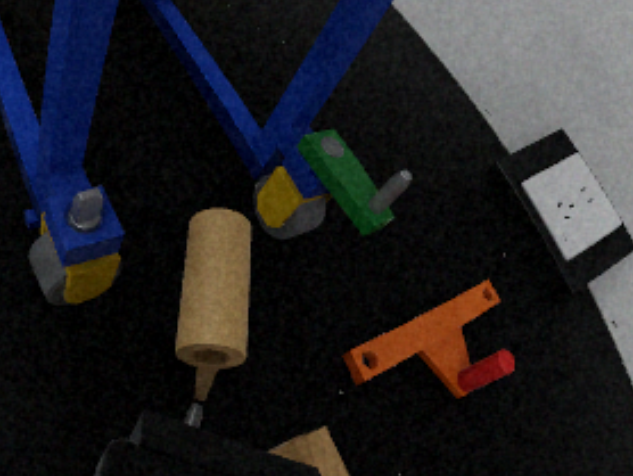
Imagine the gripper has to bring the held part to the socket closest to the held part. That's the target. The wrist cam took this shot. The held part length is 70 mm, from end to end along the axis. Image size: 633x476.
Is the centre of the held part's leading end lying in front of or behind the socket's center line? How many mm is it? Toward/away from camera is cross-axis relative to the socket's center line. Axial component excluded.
Hard to tell from this view: somewhere between 3.0 mm behind and 15.0 mm behind. A closer look or another angle would help.
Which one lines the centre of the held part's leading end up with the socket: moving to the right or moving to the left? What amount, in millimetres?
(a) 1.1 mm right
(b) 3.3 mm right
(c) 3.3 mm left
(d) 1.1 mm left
b
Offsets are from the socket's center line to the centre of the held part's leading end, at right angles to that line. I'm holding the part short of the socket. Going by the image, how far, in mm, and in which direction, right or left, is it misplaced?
3.3 mm, left
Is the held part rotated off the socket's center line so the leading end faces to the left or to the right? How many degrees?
right, 11.8°
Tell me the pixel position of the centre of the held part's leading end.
(197, 405)
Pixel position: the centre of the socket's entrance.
(210, 356)
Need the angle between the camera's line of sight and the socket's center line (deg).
69.6°
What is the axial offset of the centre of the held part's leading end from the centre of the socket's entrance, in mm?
18.0 mm
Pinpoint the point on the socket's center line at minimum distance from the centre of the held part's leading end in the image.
(206, 401)
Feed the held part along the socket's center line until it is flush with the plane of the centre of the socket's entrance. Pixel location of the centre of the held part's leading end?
(201, 361)
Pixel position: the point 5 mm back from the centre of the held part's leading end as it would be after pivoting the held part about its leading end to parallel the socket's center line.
(196, 417)
